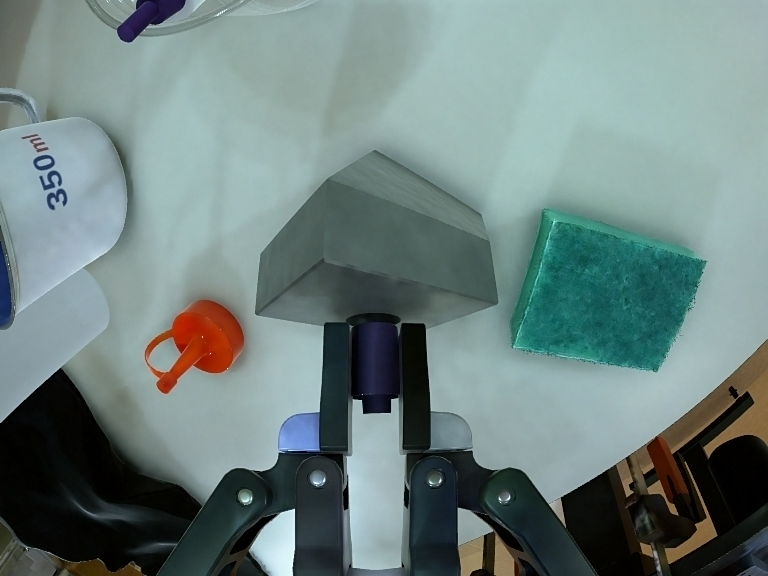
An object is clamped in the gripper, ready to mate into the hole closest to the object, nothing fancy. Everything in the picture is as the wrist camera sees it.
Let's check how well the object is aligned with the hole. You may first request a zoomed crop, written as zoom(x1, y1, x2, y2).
zoom(300, 260, 480, 440)
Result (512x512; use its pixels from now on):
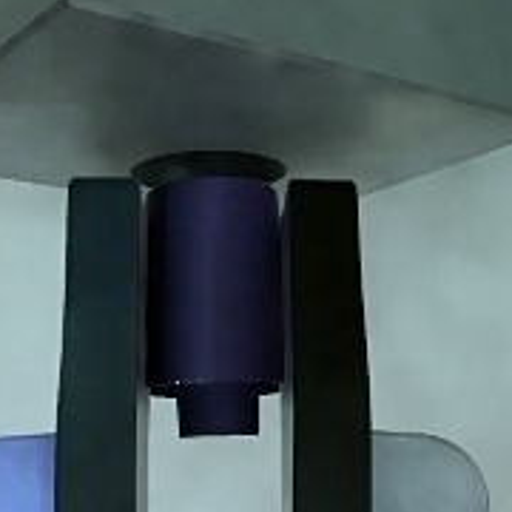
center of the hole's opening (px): (208, 173)
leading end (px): (211, 194)
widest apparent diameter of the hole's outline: 157 px
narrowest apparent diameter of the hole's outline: 43 px
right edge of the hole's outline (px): (286, 171)
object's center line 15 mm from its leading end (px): (215, 321)
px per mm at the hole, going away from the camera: 2.3
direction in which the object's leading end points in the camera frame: [-0.04, -0.93, 0.37]
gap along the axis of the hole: 3.2 mm
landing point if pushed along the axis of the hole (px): (210, 168)
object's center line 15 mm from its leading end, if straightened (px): (214, 322)
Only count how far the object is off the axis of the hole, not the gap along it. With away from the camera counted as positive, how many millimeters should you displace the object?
2.3 mm
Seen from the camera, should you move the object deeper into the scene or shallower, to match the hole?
Deeper
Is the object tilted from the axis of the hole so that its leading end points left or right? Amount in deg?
0 degrees
